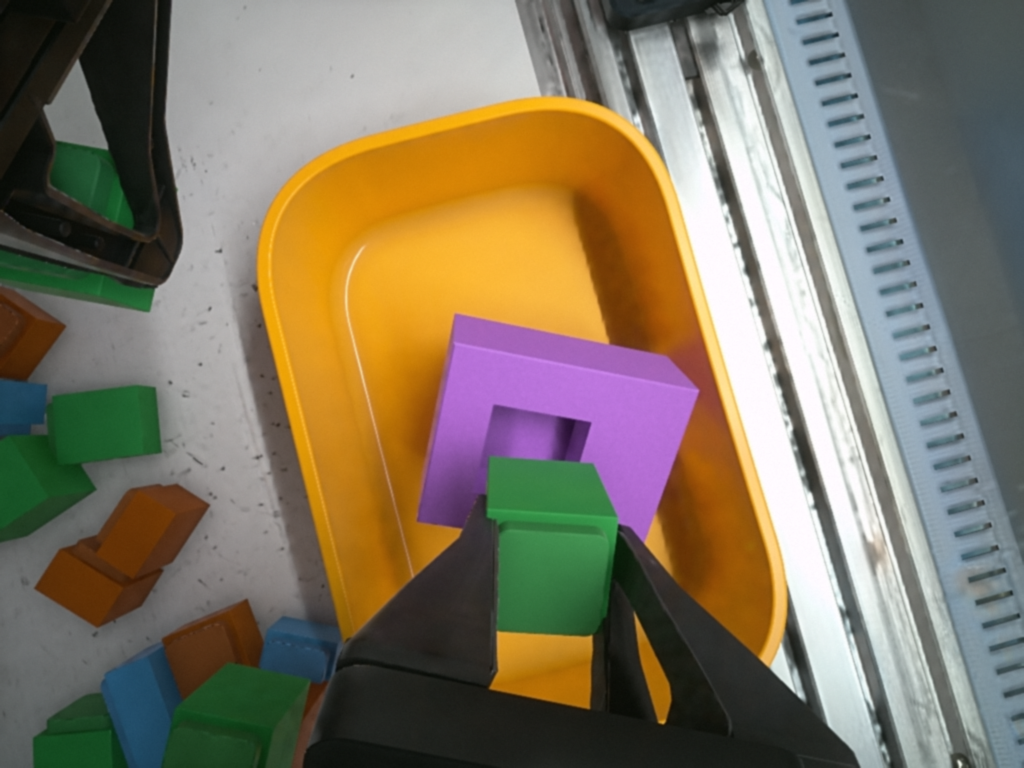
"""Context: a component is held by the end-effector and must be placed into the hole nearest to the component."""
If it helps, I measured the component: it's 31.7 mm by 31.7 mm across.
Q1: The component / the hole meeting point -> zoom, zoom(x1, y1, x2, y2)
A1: zoom(360, 340, 690, 670)
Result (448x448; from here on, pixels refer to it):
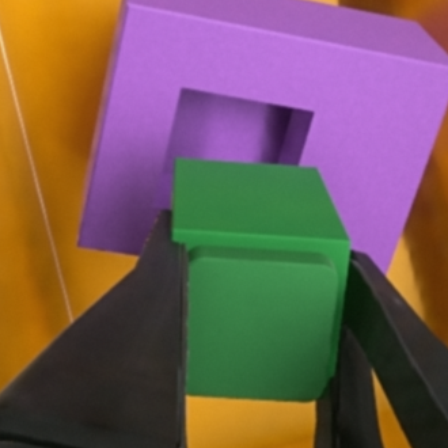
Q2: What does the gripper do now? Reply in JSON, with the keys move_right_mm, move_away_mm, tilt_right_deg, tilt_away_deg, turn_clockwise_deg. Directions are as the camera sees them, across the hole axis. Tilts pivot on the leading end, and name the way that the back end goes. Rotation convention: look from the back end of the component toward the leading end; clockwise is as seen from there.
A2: {"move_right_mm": 1.6, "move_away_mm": -2.8, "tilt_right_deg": 1, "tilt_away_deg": 9, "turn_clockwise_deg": 8}
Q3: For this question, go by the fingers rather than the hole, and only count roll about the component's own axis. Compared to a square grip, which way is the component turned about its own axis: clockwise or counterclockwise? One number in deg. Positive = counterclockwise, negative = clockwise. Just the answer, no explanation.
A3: 9
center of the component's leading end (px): (240, 229)
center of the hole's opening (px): (232, 159)
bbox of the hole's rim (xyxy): [152, 87, 314, 227]
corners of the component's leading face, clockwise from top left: (174, 157), (318, 167), (302, 298), (164, 289)
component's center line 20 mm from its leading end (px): (246, 270)
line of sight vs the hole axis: 29 degrees
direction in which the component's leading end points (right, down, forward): [-0.03, -0.22, 0.98]
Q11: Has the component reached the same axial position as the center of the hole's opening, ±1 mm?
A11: no
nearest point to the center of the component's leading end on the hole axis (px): (245, 217)
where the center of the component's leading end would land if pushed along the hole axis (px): (228, 170)
